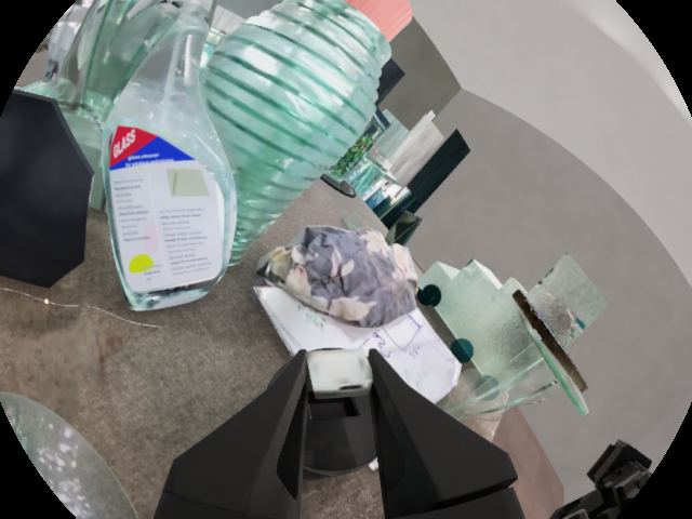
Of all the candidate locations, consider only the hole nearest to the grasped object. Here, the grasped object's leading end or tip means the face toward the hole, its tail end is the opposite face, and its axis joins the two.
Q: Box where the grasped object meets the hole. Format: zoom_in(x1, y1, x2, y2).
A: zoom_in(260, 340, 390, 470)
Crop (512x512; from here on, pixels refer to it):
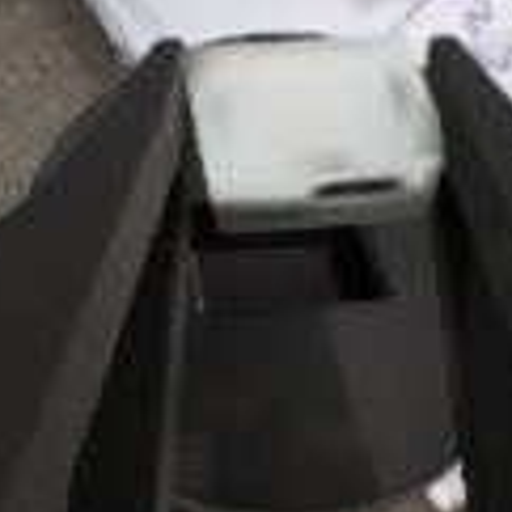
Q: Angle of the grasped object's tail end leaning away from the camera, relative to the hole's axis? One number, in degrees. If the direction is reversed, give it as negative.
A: -1
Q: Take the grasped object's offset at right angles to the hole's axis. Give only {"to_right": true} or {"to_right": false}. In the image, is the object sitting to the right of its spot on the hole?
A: {"to_right": true}
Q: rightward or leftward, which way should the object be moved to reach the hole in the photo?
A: leftward
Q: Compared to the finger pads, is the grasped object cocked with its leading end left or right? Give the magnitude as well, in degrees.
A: 0 degrees
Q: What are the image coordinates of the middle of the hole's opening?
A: [283, 251]
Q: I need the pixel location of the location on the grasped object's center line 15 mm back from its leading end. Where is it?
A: [312, 111]
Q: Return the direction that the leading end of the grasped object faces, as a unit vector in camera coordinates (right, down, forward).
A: [-0.03, 0.78, 0.63]
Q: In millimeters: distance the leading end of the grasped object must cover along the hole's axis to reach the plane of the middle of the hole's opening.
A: 28.8 mm
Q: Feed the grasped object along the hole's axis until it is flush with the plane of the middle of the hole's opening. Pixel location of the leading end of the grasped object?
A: [311, 250]
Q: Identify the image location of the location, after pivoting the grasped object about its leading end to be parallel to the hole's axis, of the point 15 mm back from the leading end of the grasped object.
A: [311, 109]
